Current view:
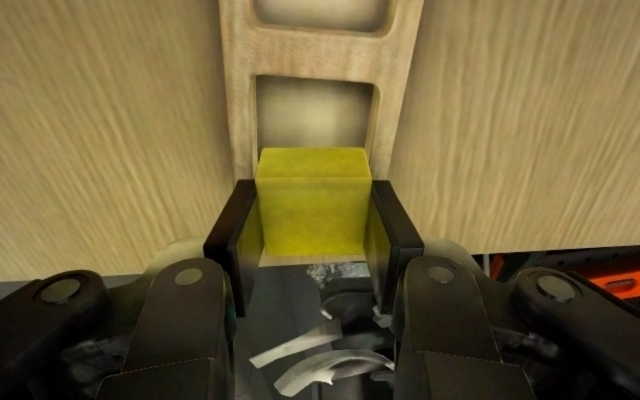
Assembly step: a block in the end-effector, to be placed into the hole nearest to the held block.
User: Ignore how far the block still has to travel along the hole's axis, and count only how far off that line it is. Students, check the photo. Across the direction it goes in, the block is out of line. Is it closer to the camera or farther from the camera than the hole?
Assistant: Farther
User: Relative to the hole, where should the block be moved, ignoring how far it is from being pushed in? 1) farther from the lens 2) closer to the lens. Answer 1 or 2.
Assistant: 2
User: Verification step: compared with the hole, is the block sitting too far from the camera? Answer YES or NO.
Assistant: YES
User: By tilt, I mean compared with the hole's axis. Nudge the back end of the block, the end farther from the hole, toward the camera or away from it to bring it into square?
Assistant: Toward the camera
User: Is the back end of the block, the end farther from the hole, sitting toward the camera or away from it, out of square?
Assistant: Away from it
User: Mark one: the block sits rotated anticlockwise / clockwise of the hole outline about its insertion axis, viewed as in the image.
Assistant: anticlockwise
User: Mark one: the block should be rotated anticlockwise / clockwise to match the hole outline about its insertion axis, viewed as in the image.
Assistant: clockwise
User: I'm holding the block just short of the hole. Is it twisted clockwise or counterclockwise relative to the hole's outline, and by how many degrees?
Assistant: Counterclockwise, 4 degrees.
